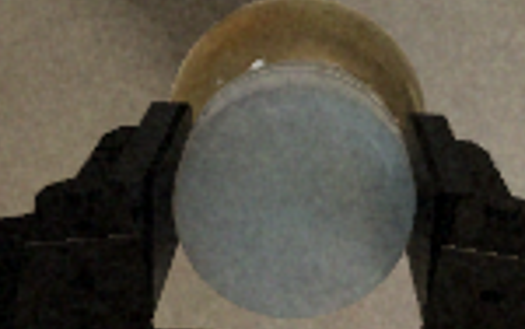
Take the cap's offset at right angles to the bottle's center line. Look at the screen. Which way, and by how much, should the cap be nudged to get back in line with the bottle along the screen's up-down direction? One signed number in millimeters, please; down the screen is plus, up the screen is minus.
-1.5 mm

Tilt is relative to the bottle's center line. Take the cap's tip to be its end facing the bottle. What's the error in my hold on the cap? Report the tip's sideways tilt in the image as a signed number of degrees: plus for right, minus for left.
4°

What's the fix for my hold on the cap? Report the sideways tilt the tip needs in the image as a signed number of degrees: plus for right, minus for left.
-4°

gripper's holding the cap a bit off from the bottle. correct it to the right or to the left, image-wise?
to the right

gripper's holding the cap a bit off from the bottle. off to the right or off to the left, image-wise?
to the left

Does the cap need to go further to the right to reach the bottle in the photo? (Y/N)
Y

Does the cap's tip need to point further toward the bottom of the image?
Yes
